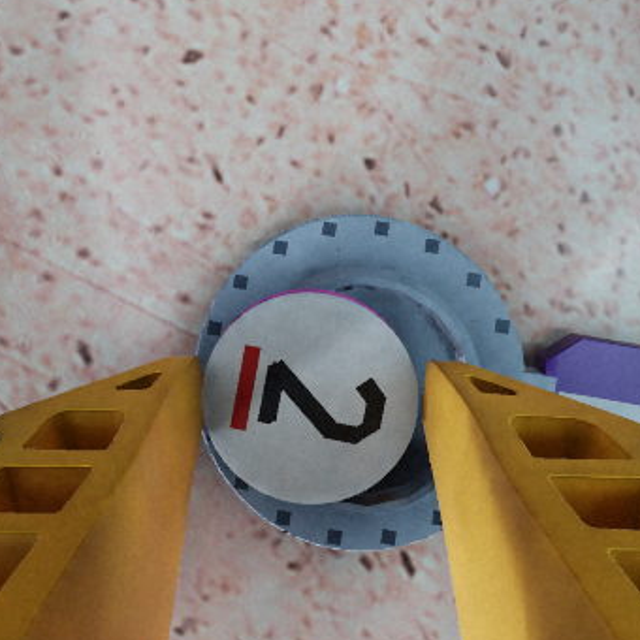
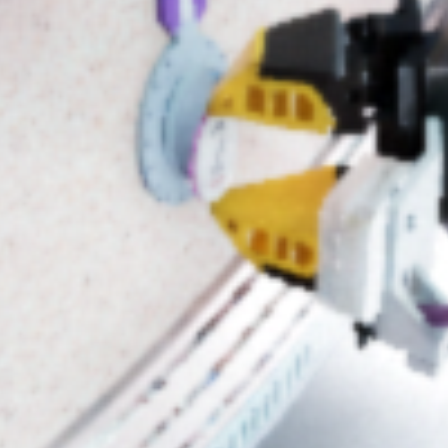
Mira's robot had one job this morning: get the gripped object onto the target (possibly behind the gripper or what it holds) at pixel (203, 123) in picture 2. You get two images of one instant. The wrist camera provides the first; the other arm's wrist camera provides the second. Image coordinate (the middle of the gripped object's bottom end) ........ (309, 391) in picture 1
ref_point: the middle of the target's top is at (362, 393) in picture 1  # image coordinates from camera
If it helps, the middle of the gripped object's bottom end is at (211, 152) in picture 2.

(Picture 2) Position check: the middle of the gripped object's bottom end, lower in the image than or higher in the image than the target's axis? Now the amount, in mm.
10 mm lower
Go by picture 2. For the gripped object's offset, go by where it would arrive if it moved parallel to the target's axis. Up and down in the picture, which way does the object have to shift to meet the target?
Up
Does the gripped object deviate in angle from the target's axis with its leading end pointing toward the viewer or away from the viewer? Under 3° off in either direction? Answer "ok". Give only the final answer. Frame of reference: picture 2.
toward
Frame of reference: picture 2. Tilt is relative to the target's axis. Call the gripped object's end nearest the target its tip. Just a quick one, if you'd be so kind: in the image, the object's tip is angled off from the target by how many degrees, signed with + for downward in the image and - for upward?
+3°
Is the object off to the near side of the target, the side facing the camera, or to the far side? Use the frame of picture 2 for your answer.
far
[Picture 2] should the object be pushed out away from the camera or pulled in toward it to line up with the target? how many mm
pulled in toward the camera, 4 mm
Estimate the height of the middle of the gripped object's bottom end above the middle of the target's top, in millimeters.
5
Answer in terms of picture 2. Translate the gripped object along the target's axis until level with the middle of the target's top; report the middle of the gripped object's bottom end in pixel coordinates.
(203, 149)
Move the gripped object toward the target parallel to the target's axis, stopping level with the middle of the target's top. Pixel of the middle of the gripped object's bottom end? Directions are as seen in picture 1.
(308, 382)
